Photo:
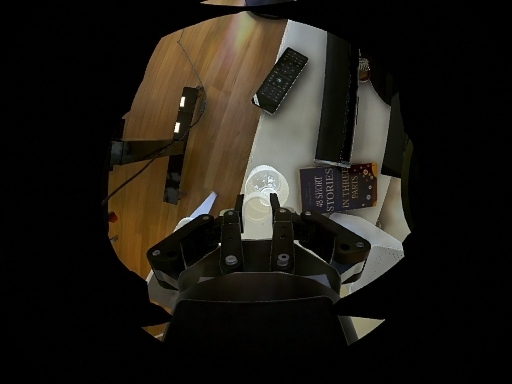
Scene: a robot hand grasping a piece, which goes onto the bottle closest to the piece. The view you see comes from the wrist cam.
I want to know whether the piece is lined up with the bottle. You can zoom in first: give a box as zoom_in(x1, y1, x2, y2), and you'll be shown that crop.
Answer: zoom_in(200, 130, 300, 230)
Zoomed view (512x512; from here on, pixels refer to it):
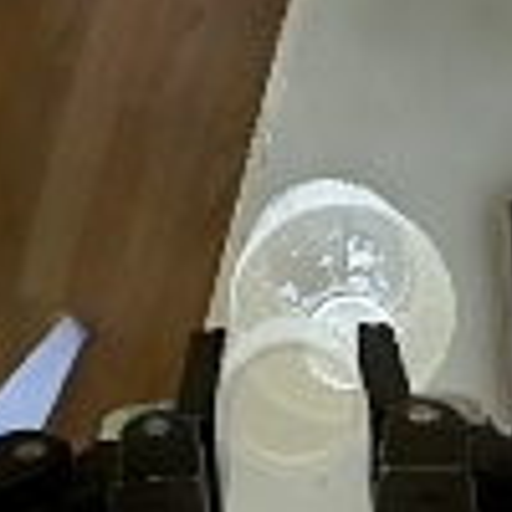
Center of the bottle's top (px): (352,345)
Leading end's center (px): (292,387)
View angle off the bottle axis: 12.9°
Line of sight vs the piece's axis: 19.2°
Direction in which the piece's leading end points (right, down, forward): [0.00, -0.26, 0.97]

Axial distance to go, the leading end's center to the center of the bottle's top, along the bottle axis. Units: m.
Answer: Can't tell exactly when looking along the axis: probably 0.0420 to 0.0660 m. A side view would settle it.
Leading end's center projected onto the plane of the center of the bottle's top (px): (293,333)
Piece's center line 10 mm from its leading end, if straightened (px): (292,401)

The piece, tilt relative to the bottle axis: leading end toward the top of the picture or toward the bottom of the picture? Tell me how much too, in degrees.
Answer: Up, 4.4°

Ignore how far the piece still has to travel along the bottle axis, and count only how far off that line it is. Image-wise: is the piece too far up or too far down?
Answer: Too far up
